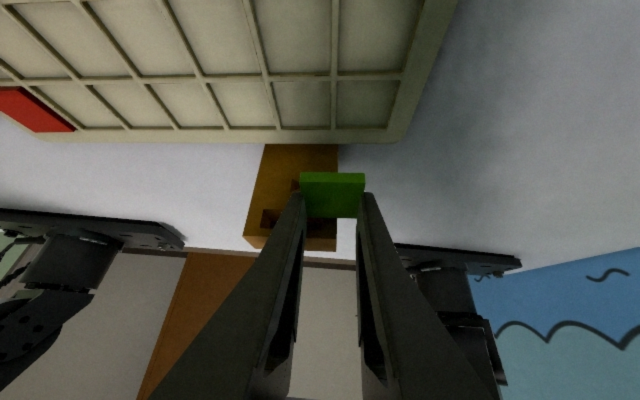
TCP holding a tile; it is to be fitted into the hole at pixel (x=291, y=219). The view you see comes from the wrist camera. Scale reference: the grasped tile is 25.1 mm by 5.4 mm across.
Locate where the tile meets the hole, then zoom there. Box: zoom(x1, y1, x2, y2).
zoom(220, 100, 430, 310)
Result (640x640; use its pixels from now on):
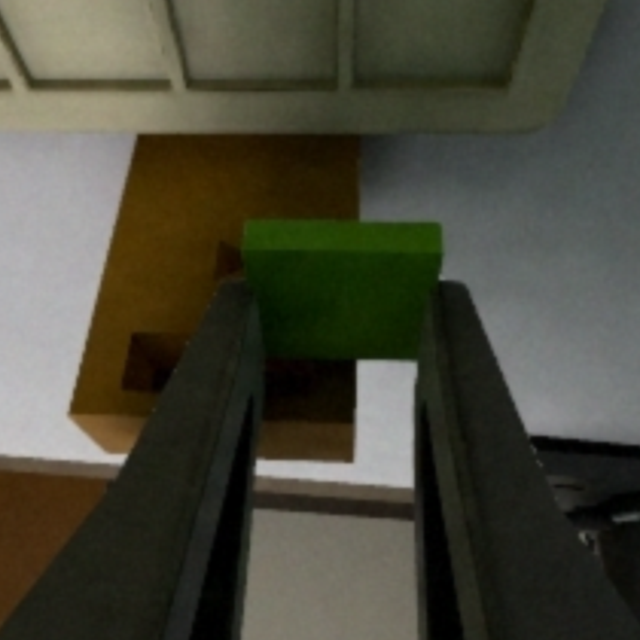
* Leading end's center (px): x=339, y=345
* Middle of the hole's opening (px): x=217, y=363
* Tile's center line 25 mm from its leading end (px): x=342, y=235
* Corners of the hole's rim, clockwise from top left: x=132, y=332, x=312, y=336, x=308, y=396, x=119, y=391
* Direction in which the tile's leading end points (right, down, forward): [0.03, 0.60, 0.80]
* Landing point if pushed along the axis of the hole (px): x=340, y=356
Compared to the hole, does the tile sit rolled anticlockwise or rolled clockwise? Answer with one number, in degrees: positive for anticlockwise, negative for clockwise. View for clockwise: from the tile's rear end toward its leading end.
1
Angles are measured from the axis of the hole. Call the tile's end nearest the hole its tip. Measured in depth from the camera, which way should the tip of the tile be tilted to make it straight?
Away from the camera
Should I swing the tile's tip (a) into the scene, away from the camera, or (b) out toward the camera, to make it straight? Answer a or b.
a
